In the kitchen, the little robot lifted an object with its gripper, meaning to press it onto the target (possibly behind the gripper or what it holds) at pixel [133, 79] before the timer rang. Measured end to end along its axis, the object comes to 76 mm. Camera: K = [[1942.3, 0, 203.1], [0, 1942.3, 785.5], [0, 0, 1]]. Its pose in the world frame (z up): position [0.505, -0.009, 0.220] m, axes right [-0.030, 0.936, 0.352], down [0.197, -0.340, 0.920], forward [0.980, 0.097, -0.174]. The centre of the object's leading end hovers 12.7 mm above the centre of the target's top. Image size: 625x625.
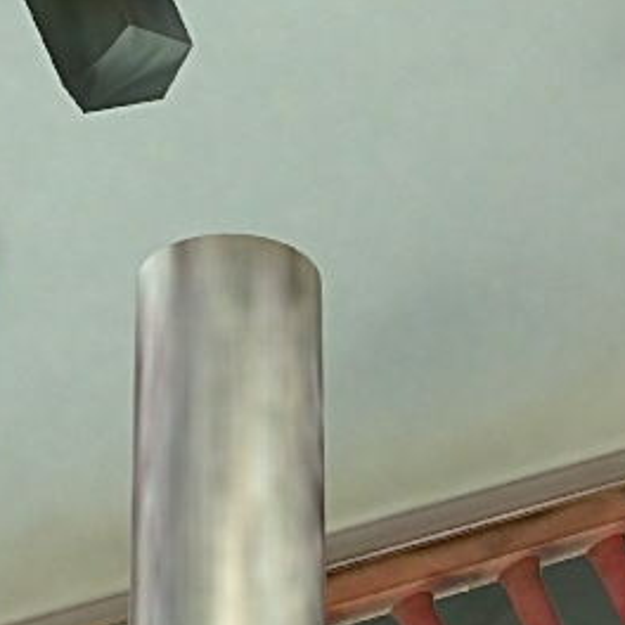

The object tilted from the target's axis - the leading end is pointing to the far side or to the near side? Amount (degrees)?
11 degrees to the far side

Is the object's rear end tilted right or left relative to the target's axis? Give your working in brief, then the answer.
Leading end at [228, 286]
20 mm back along its center line: [227, 563]
If it were straight, that would be at [338, 557]
The difference has a component of 103.6 px left
At about 15.69 px/mm, that's 103.6 / 15.69 = 6.6 mm
Its rear end leans asin(6.6 / 20) = 19° that way, so its leading end points right
So: left

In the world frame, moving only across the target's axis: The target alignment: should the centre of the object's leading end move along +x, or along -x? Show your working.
Move right ≈ -0.7 mm, along [-0.20, 0.98, 0.00]
Move to the far side ≈ -6.6 mm, along [0.98, 0.20, 0.00]
x: -0.7 × -0.2 + -6.6 × 0.98 = -6.3 mm
So: -x

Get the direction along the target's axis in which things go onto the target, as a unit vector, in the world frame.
[0.00, 0.00, -1.00]

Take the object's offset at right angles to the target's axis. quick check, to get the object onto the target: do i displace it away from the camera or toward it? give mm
toward the camera, 6.6 mm

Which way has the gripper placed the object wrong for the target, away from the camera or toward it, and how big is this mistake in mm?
Away from the camera, 6.6 mm.

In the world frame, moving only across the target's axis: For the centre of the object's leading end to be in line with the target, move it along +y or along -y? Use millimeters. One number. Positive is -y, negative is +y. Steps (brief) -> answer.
Move right ≈ -0.7 mm, along [-0.20, 0.98, 0.00]
Move to the far side ≈ -6.6 mm, along [0.98, 0.20, 0.00]
y: -0.7 × 0.98 + -6.6 × 0.2 = -2.0 mm
So: +2.0

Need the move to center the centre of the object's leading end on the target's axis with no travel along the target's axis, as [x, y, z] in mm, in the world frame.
[-6.3, -2.0, 0.0]
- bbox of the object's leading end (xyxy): [135, 233, 321, 334]
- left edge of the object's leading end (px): [138, 297]
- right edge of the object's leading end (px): [320, 275]
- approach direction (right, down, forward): [-0.35, -0.92, 0.17]
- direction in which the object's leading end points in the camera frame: [0.01, -0.95, 0.30]
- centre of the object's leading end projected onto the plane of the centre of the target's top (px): [161, 121]
